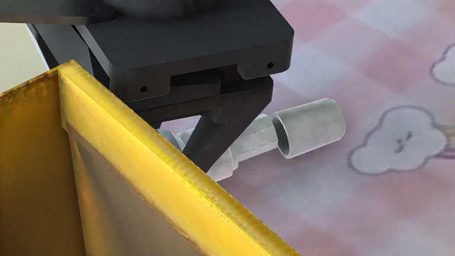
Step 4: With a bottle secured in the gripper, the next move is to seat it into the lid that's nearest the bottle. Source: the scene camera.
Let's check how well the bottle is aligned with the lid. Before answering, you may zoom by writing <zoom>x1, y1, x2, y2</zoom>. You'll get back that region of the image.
<zoom>210, 80, 320, 190</zoom>
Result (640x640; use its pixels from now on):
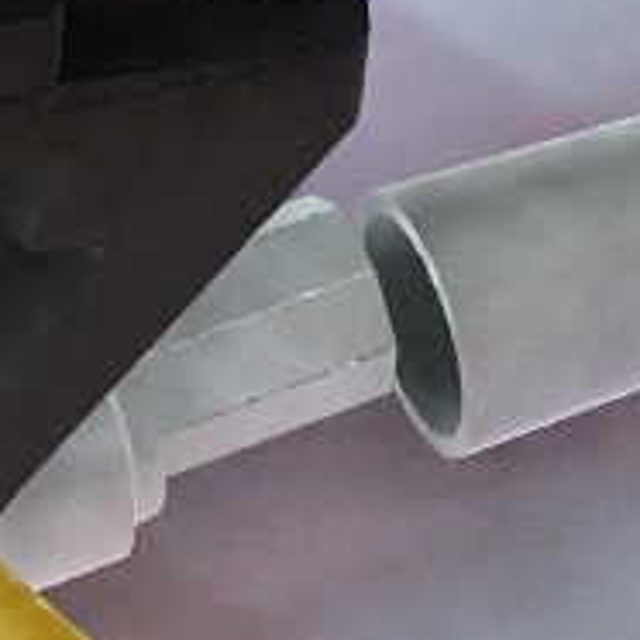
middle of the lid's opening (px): [412, 325]
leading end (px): [351, 292]
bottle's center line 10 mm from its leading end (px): [213, 344]
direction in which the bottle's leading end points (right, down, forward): [0.91, -0.33, 0.26]
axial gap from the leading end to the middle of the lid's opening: 2.9 mm
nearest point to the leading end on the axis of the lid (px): [373, 338]
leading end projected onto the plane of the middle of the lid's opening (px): [391, 279]
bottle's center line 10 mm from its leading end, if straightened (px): [211, 339]
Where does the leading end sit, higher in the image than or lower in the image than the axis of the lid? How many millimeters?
3.2 mm higher
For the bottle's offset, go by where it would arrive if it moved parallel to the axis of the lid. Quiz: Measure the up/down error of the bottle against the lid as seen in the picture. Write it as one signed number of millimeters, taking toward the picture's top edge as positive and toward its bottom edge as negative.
+3.2 mm
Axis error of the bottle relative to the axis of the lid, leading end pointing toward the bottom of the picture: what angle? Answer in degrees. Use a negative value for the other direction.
-2
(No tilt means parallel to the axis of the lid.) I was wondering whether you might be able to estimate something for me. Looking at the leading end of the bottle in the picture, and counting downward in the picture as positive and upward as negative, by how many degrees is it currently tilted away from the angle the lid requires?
-2°
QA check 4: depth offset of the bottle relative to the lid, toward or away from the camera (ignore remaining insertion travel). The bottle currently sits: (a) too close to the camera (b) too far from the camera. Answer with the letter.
b
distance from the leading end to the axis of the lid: 3.5 mm
